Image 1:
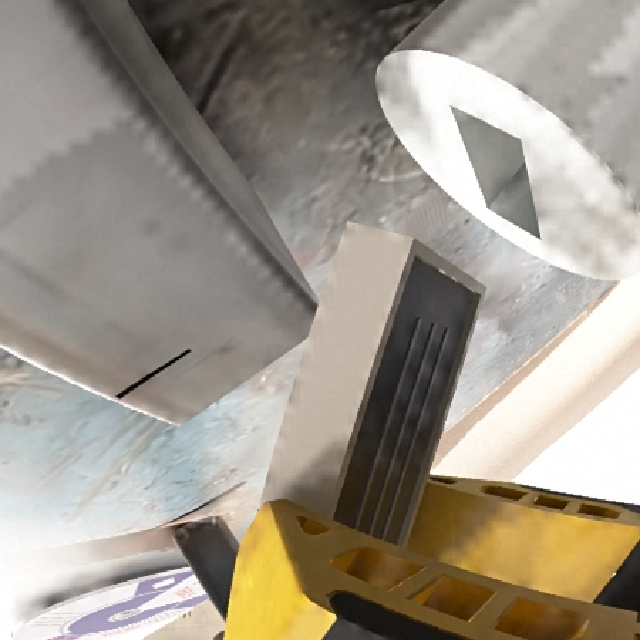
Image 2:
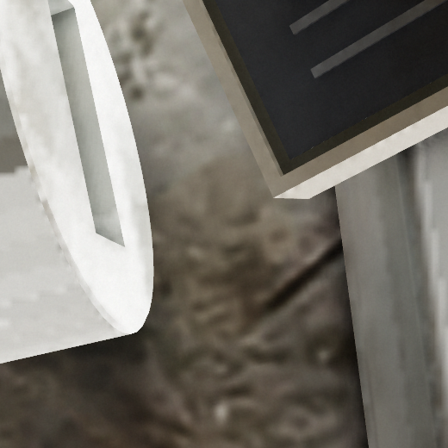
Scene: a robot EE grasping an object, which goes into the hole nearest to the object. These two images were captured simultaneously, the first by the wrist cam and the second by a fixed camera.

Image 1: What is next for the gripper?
Swing the object's back end 20° left, pivoting on its leading end. Turn it 3° clockwise, as seen from its back end. Shift the object 2 mm right and 1 mm away from the camera. Then guide it straight in.

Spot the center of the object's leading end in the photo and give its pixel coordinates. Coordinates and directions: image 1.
(426, 258)

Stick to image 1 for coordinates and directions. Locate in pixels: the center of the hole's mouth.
(501, 180)

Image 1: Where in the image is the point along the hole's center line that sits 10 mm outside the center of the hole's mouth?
(473, 215)

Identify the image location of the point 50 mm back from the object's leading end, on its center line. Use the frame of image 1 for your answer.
(354, 488)

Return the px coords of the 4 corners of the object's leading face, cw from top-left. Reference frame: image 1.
(347, 221), (414, 237), (487, 287), (434, 273)

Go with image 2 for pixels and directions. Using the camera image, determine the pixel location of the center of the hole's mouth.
(84, 112)

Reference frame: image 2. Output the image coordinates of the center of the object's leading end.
(236, 80)

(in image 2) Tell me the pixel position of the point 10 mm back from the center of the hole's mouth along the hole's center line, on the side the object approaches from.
(144, 93)

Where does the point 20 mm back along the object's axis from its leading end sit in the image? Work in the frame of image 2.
(359, 4)

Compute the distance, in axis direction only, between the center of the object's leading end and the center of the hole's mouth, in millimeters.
24 mm

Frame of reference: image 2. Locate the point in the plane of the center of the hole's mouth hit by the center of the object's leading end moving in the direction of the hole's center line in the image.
(89, 127)

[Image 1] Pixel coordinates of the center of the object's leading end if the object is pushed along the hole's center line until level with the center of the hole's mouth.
(494, 172)

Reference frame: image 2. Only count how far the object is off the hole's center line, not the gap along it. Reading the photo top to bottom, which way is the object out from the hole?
Toward the bottom

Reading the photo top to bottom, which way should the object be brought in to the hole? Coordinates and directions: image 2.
Toward the top
